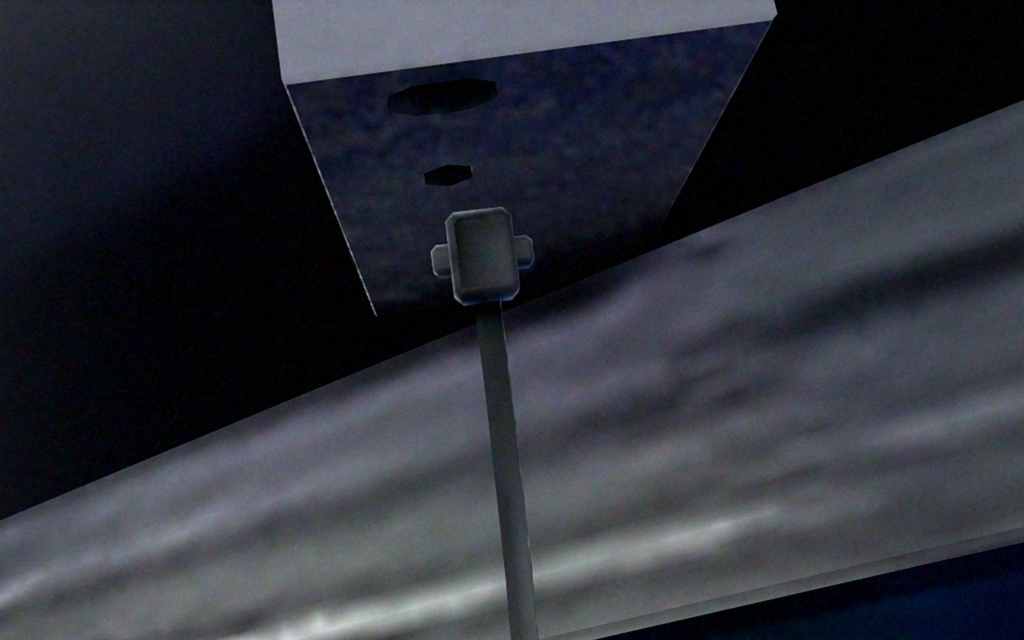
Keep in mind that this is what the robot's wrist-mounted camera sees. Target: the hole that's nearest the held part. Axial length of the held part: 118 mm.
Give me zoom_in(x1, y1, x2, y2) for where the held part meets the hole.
zoom_in(160, 0, 750, 590)
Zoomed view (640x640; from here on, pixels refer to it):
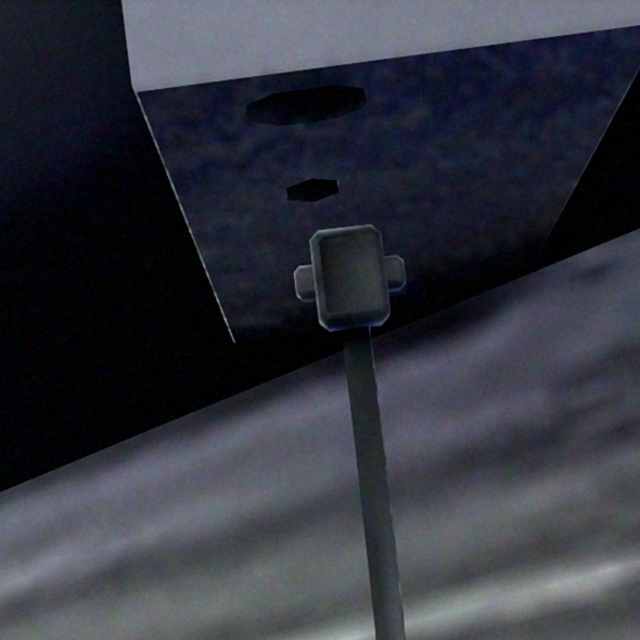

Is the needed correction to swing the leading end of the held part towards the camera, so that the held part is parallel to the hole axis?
No

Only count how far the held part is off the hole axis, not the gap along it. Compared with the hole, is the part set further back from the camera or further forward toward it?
Further forward

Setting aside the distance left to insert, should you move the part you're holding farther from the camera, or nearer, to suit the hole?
Farther

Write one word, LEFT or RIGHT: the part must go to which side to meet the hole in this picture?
LEFT

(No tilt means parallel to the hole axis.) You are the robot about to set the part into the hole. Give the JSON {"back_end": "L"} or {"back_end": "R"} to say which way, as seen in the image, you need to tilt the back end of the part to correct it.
{"back_end": "R"}

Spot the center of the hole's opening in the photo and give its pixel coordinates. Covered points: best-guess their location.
[307, 106]

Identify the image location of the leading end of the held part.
[344, 230]

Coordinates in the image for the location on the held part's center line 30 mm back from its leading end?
[365, 534]

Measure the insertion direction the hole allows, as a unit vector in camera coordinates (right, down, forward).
[-0.17, -0.96, 0.24]

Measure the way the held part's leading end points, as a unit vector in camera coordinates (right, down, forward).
[-0.07, -0.99, 0.11]

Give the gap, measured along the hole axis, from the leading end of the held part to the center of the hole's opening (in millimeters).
14 mm

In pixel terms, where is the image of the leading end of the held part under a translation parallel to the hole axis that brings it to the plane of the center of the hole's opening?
[323, 101]
